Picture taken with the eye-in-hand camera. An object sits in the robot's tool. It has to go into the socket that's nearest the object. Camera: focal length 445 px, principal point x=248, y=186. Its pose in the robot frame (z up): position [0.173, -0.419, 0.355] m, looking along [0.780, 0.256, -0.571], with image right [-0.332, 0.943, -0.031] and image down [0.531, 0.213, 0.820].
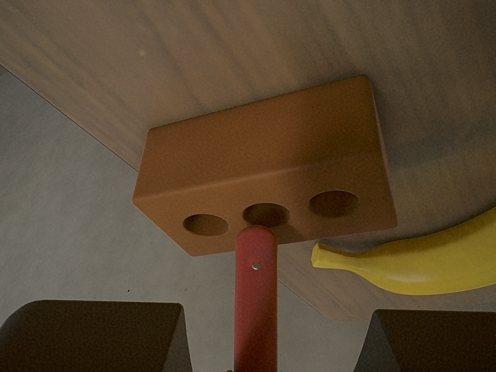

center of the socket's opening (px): x=266, y=215
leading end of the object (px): x=256, y=228
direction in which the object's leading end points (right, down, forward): [0.02, -0.86, 0.52]
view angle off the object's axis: 64°
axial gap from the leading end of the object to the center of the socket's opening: 6.0 mm
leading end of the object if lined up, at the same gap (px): x=266, y=228
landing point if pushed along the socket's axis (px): x=256, y=215

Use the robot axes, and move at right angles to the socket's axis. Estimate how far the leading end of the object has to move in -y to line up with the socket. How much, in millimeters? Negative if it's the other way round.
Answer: -3.8

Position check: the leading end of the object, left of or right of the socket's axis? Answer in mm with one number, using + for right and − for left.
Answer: -4.1

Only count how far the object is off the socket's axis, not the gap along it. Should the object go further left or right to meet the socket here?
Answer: right

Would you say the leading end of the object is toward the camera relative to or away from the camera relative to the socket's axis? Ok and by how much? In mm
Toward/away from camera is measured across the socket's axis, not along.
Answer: away, 0.1 mm

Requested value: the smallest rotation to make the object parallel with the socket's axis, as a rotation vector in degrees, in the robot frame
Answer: [2, -3, 0]

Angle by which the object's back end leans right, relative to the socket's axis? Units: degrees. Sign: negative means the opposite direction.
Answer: 1

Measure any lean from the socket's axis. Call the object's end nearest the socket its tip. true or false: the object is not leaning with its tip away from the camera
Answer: true

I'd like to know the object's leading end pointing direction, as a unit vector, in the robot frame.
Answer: [-0.06, -0.03, -1.00]
